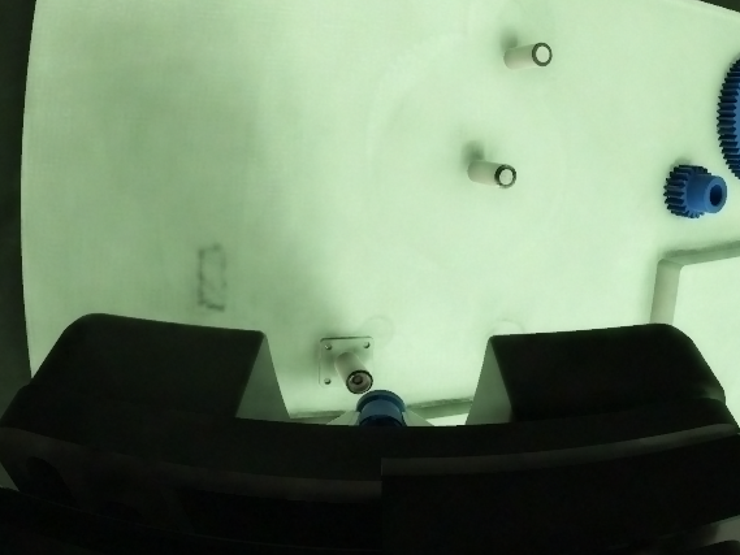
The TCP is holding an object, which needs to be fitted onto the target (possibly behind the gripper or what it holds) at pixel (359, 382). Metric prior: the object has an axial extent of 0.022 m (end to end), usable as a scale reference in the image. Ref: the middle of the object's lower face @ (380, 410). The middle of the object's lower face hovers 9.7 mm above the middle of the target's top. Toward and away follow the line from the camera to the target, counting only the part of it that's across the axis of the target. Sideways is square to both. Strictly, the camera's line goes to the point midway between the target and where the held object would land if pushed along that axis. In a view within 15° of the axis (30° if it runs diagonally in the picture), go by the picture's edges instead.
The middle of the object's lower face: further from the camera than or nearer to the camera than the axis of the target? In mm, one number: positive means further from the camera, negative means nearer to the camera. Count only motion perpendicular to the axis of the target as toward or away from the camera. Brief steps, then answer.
Leading end at (380, 410), target at (359, 382)
Gap along the axis ≈ 9.7 mm
Pushed straight on, it lands at (370, 395)
Its miss has a component of 16.4 px further from the camera
Scale that way ≈ 2.8 px/mm
Offset = 16.4 / 2.8 = 5.9 mm
So: 5.9
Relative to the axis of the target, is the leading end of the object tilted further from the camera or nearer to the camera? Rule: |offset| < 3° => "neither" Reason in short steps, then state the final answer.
Leading end at (380, 410)
10 mm back along its center line: (380, 426)
If it were straight, that would be at (392, 426)
The difference has a component of 4.7 px nearer to the camera
At about 2.92 px/mm, that's 4.7 / 2.92 = 1.6 mm
Its tail end leans asin(1.6 / 10) = 9° that way, so its leading end points further from the camera
So: Further
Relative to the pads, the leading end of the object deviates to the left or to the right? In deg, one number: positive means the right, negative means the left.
0
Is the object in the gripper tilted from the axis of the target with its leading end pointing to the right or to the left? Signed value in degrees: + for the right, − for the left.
16
